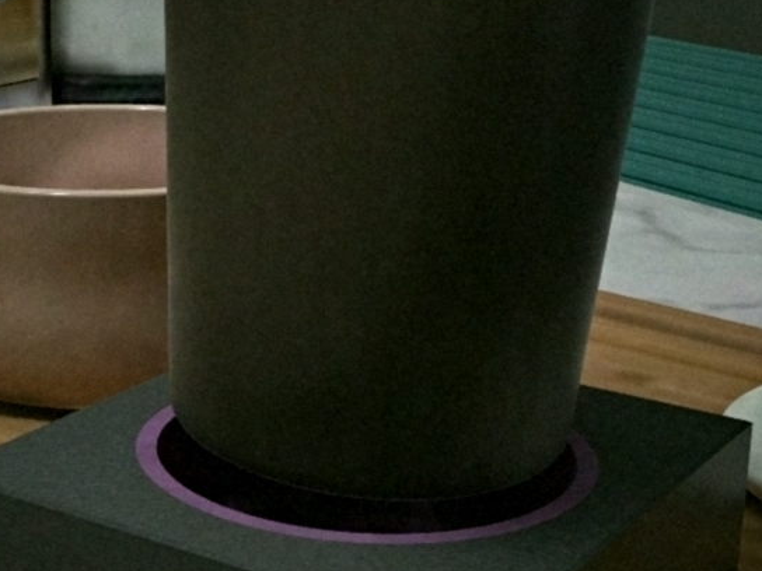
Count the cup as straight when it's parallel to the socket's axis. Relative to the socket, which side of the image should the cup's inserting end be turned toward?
Right
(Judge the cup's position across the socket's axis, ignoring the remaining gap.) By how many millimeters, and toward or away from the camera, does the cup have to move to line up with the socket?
5.1 mm toward the camera.
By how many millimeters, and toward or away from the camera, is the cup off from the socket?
5.1 mm away from the camera.
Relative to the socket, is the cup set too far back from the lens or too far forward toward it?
Too far back from the lens, 5.1 mm.
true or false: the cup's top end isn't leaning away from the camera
true
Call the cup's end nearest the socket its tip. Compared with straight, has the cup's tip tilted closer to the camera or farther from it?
Farther from the camera.
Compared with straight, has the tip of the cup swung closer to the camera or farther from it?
farther
